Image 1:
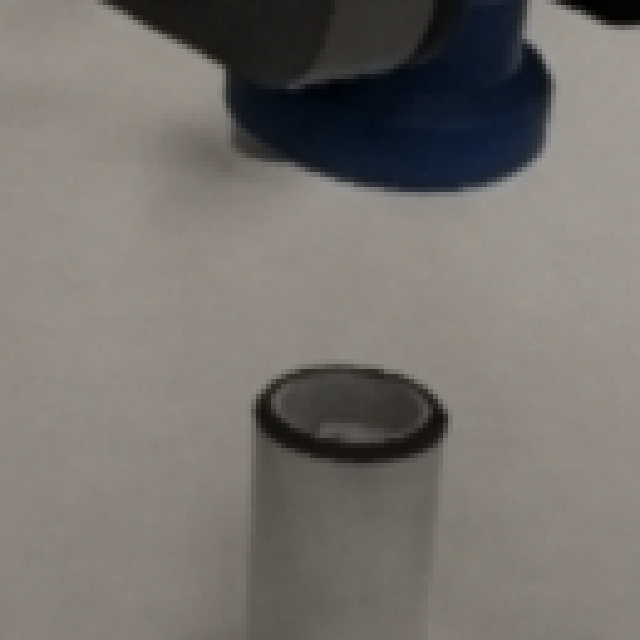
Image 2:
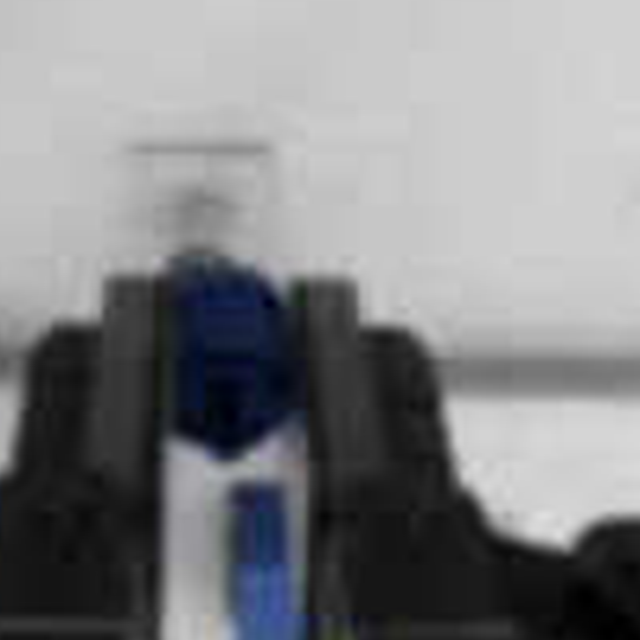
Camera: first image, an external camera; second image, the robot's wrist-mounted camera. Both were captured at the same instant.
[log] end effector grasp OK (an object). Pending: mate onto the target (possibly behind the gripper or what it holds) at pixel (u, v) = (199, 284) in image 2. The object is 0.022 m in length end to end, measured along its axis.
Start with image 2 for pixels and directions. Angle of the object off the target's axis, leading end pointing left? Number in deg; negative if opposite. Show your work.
Leading end at (224, 316)
20 mm back along its center line: (224, 438)
If it were straight, that would be at (221, 422)
The difference has a component of 3.6 px right
At about 10.17 px/mm, that's 3.6 / 10.17 = 0.4 mm
Its tail end leans asin(0.4 / 20) = 1° that way, so its leading end points left
So: 1
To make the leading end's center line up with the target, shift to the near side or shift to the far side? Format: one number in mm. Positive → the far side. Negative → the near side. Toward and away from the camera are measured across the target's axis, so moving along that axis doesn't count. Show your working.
Image 2: leading end at (224, 316), target at (199, 284)
Image 1: leading end at (383, 122), target at (351, 405)
Let g be the gap along the axis, d the offset away from image 2's camera, and s the offset to the right in image 2
s ≈ 2.8 mm
In image 2 it looks 3.3 mm out along the axis: 0.51 g + 0.86 d - 0.01 s = 3.3
In image 1 it looks 11.9 mm out along the axis: 0.91 g - 0.34 d + 0.25 s = 11.9
Solving: g = 11.3 mm, d = -2.8 mm
So: 2.8
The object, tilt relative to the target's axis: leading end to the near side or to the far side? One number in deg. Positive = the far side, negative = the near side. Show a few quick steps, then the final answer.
If it were straight, the object would be seen about 31° from end-on
It's seen about 37° from end-on
Its tail end leans 37 - 31 = 6° to the far side, so its leading end points to the near side
So: -6
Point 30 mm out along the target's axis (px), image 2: (193, 437)
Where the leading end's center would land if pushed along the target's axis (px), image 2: (225, 263)
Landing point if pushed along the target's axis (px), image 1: (366, 367)
